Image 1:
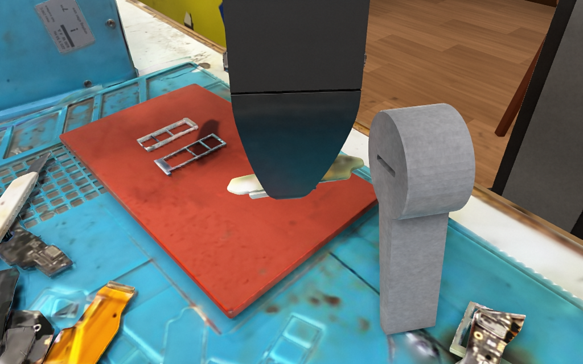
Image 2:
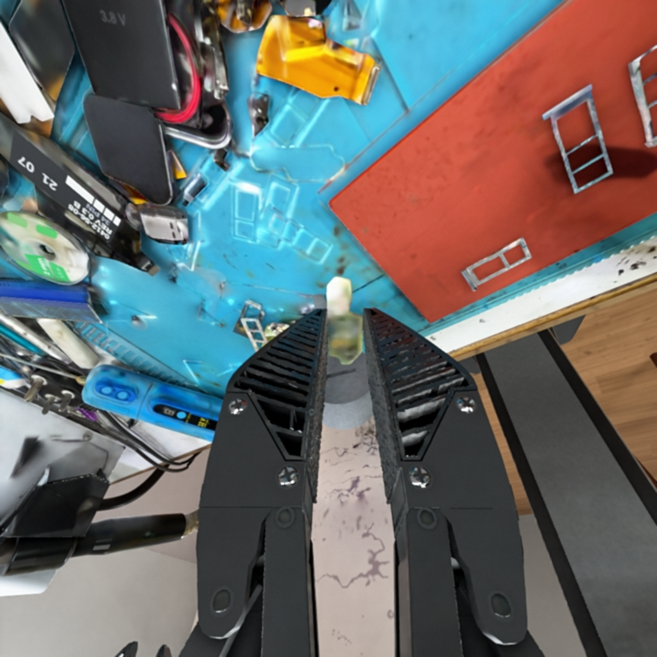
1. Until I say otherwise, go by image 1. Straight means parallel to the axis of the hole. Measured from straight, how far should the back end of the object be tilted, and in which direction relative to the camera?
2°, toward the camera
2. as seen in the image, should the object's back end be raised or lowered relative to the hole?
it should be raised.
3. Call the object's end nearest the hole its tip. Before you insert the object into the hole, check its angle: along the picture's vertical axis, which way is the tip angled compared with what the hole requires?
Up
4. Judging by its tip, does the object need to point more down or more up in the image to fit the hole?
down
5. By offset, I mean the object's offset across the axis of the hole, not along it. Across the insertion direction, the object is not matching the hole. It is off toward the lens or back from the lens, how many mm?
Back from the lens, 3.7 mm.
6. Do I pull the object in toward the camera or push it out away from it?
Pull it in toward the camera, 3.7 mm.
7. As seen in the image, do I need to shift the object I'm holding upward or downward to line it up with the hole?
downward
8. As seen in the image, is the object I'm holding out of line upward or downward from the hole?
upward
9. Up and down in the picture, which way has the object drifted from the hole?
Up
